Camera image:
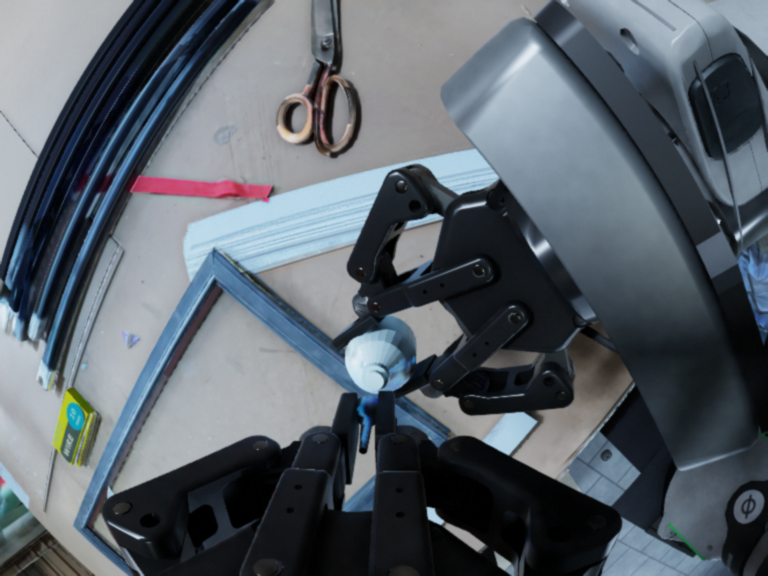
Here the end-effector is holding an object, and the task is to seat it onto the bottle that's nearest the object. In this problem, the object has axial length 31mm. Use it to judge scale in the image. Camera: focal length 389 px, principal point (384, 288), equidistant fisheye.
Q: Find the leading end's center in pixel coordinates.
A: (368, 408)
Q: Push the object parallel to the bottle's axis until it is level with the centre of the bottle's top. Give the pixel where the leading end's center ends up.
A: (371, 394)
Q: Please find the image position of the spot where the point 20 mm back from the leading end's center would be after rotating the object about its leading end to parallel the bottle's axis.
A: (363, 429)
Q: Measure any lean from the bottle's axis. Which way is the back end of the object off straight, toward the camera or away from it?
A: Away from the camera, by 4°.
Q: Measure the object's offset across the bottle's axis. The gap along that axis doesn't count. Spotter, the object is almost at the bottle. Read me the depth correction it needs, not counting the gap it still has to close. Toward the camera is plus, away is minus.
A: +7 mm
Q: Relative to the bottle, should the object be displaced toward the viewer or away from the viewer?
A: Toward the viewer
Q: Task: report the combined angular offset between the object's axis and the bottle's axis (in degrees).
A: 5 degrees
